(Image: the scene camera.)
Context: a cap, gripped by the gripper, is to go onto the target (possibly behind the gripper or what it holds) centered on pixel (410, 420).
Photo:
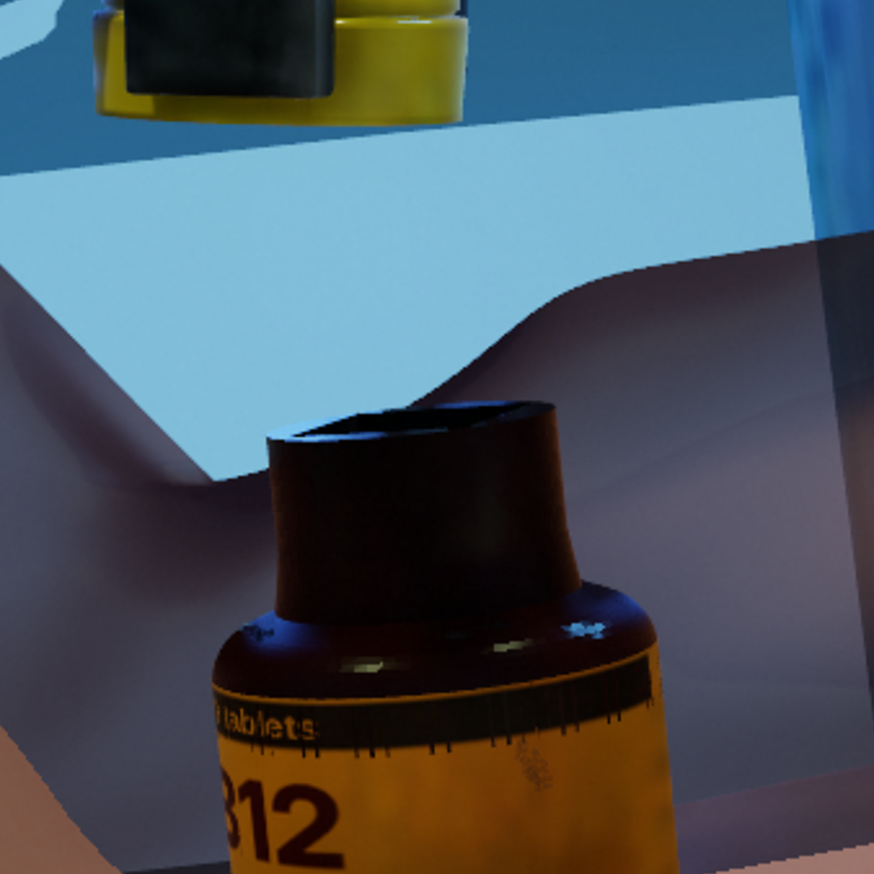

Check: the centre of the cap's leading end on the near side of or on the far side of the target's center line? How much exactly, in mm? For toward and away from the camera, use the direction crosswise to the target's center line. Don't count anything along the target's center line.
Unclear from this view: somewhere between 3 mm to the near side and 9 mm to the far side. A closer look or another angle would help.

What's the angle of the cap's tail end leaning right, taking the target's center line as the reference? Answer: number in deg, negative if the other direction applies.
7

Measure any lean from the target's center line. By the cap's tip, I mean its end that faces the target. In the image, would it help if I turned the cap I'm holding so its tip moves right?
Yes

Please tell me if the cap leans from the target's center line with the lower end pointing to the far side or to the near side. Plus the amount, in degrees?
Far side, 2 degrees

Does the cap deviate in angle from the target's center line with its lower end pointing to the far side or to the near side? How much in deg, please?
Far side, 2 degrees
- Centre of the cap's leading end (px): (278, 116)
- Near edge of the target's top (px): (414, 434)
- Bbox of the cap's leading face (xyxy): [94, 107, 461, 126]
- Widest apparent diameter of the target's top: 290 px
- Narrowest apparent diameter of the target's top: 28 px
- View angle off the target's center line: 84 degrees
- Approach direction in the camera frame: [0.10, 0.99, 0.07]
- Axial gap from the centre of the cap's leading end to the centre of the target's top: 34 mm
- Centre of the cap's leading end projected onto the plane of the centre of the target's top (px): (309, 426)
